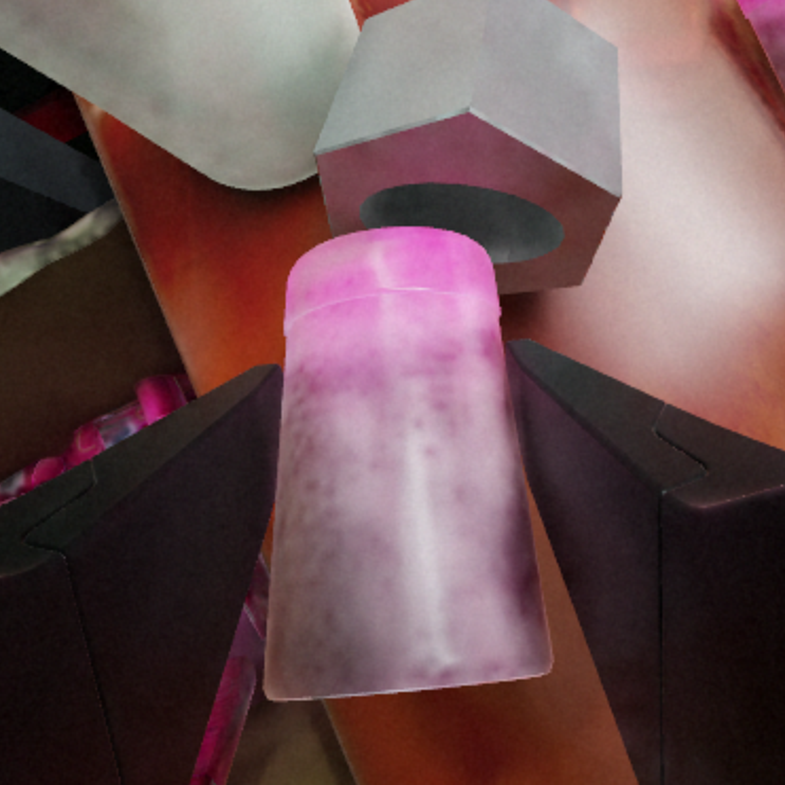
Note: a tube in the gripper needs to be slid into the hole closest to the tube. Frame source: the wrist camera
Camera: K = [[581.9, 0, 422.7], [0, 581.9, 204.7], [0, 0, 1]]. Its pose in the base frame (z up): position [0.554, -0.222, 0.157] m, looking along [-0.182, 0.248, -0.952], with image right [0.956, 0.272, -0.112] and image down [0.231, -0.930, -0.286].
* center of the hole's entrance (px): (458, 226)
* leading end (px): (389, 253)
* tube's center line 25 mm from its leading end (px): (395, 383)
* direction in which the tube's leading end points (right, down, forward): [-0.08, -0.79, 0.61]
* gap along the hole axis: 9 mm
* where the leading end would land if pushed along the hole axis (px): (398, 215)
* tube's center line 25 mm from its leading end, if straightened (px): (357, 382)
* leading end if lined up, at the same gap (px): (452, 265)
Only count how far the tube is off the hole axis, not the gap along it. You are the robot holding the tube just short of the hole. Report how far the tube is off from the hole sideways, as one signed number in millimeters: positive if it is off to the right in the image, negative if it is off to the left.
-12 mm
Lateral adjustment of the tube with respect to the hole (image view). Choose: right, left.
Right
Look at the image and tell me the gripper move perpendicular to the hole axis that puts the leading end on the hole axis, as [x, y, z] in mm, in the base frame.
[11.9, 1.0, -1.3]
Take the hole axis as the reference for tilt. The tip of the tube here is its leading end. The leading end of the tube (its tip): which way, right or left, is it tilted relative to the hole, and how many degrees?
Left, 14°
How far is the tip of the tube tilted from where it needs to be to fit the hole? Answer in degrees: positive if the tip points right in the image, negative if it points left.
-14°
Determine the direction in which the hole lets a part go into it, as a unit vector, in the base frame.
[-0.12, 0.93, -0.36]
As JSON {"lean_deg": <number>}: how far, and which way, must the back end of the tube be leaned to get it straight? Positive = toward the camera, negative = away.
{"lean_deg": -3}
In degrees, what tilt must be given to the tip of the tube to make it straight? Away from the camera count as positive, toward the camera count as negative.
-3°
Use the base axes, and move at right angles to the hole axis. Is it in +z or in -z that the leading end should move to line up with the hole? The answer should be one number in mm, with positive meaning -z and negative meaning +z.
1
